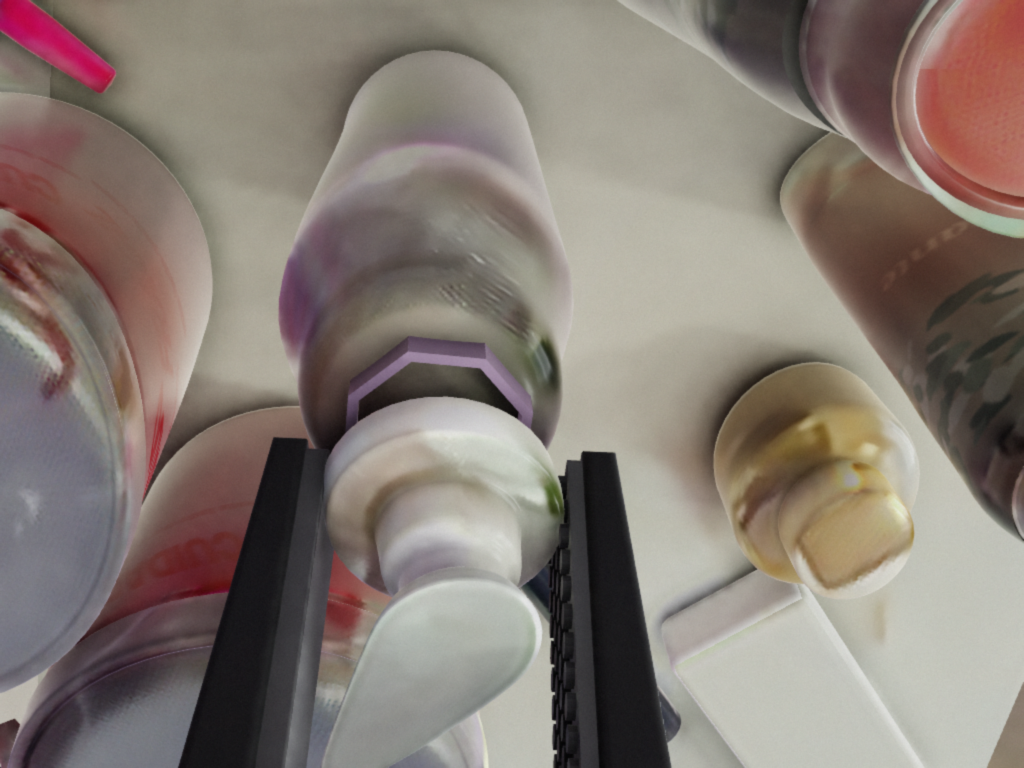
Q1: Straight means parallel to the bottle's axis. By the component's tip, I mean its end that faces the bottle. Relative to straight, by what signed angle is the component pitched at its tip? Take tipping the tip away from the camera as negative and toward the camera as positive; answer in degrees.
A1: +11°
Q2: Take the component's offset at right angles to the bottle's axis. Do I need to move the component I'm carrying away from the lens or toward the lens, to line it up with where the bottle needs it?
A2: I need to move it toward the lens.
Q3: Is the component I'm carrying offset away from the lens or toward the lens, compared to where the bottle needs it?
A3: It's offset away from the lens.
